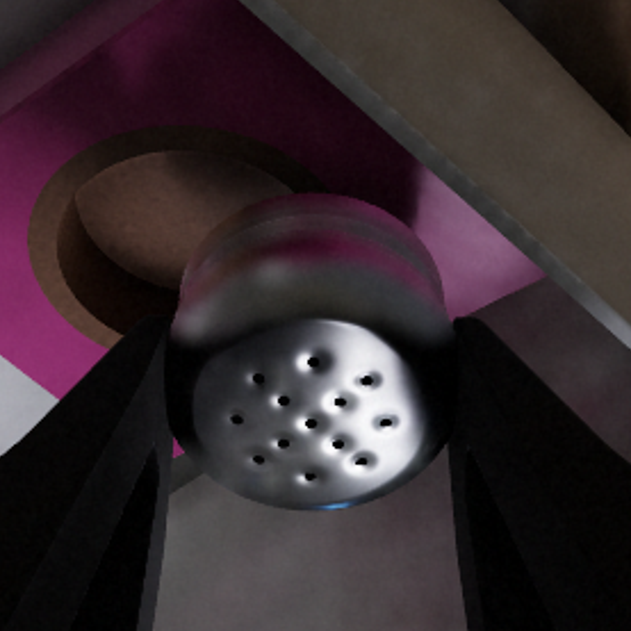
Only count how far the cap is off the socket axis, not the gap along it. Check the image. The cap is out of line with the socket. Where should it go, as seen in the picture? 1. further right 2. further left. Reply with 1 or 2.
2
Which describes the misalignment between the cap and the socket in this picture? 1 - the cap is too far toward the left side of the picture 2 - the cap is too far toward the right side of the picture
2
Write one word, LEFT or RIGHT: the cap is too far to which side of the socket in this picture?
RIGHT
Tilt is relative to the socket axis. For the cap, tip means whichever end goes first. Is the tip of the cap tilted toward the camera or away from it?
away
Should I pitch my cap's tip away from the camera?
No.
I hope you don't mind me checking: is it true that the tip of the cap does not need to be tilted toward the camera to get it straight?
No
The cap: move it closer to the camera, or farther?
Farther
